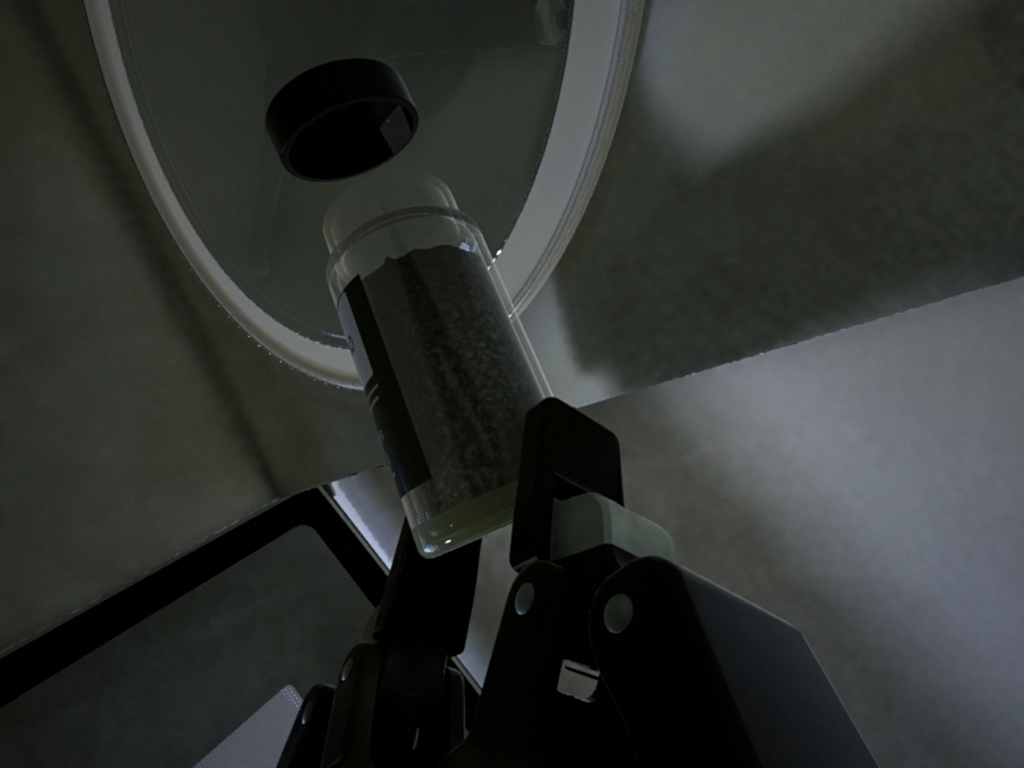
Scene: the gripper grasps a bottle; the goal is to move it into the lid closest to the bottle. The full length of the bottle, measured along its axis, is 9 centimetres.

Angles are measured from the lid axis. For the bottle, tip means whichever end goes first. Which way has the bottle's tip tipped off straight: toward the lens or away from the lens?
Away from the lens, by 18°.
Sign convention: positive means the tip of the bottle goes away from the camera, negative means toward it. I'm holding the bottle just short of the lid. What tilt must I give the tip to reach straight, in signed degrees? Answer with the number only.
-18
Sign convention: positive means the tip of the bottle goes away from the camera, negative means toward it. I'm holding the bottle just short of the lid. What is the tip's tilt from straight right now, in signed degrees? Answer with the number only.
18
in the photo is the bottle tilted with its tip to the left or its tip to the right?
right
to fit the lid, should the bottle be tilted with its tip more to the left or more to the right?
left
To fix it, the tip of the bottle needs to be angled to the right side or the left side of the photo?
It needs to be angled to the left side.
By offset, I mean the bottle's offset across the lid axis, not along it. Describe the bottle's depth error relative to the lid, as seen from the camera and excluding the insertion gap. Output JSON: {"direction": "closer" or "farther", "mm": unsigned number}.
{"direction": "closer", "mm": 16.6}
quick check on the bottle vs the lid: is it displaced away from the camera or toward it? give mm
toward the camera, 16.6 mm
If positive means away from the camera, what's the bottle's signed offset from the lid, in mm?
-16.6 mm
